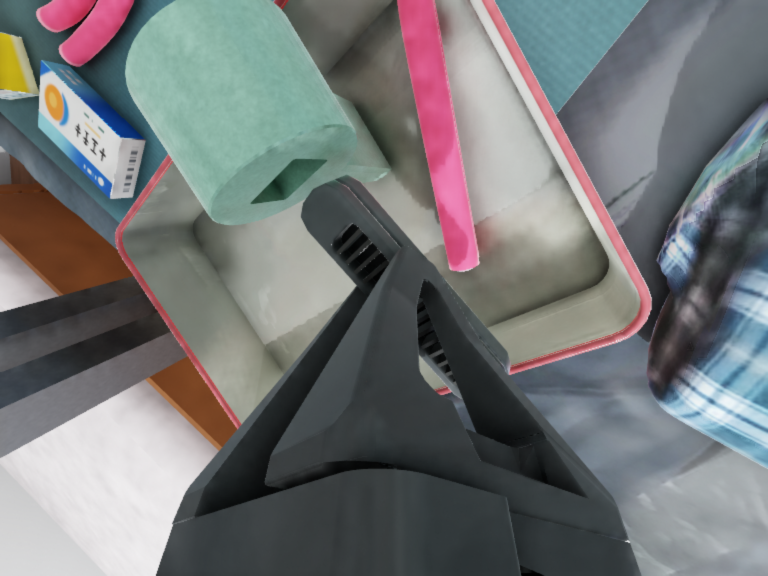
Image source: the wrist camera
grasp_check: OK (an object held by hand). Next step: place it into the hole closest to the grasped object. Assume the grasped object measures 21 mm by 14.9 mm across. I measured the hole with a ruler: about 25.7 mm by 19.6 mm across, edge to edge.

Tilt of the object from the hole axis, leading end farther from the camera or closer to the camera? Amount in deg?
Closer, 0.4°

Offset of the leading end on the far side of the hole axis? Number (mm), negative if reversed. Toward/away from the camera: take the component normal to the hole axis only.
-4.5

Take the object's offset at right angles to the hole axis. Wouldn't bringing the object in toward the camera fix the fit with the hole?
No

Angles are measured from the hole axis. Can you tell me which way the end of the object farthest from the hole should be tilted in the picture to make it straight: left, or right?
Left

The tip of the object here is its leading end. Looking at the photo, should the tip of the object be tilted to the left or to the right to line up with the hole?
To the right.

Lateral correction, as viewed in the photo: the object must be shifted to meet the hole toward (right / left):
Left

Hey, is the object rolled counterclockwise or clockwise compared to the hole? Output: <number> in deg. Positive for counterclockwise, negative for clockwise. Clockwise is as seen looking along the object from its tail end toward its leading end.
8.1
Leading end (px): [319, 190]
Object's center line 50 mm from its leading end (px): [415, 298]
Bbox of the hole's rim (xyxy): [248, 158, 328, 204]
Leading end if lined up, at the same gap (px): [303, 204]
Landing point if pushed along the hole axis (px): [305, 166]
